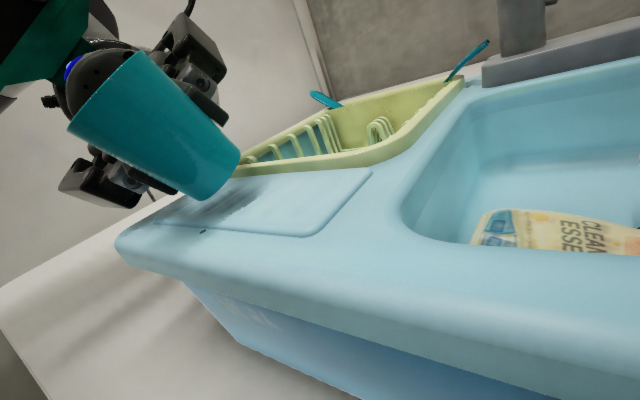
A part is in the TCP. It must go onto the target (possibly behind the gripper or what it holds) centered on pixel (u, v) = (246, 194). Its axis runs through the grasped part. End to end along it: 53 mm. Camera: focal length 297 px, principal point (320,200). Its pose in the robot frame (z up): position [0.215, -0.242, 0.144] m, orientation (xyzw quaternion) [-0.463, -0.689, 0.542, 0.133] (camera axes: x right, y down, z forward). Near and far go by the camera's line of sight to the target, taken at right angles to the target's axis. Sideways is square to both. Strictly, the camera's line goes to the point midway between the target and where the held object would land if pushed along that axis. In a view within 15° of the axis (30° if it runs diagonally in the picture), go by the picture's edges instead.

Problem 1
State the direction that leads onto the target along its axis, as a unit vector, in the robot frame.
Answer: [0.00, 0.00, -1.00]

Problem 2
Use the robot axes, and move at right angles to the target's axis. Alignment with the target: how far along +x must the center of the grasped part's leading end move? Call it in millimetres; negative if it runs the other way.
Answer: -7.2

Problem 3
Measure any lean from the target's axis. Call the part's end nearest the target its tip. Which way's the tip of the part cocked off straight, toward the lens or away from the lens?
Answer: Away

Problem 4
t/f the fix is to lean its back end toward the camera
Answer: false

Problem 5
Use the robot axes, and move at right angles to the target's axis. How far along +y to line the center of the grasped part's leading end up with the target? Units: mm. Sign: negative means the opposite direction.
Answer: 3.2

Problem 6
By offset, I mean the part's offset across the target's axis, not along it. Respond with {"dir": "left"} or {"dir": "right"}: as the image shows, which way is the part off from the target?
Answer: {"dir": "left"}

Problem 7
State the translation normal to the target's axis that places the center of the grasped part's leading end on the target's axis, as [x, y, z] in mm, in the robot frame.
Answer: [-7.2, 3.2, 0.0]

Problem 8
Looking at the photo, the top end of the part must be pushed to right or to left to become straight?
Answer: right

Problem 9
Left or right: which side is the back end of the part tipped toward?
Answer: Left
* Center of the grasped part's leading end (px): (219,175)
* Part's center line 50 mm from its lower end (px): (113,96)
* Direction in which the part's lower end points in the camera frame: [0.62, 0.56, 0.55]
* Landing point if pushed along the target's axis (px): (232,201)
